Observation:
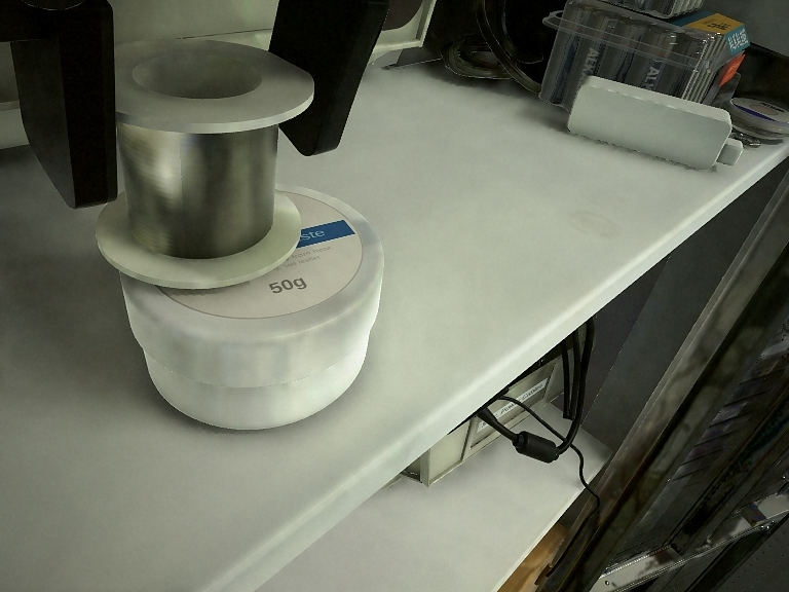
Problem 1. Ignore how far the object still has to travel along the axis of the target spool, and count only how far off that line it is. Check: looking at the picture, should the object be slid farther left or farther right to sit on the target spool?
Farther right
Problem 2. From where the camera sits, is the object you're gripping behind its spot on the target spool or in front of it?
Behind
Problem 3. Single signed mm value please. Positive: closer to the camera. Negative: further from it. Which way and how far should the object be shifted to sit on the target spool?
4
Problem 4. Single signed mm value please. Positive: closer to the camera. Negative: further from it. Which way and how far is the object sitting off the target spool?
-4
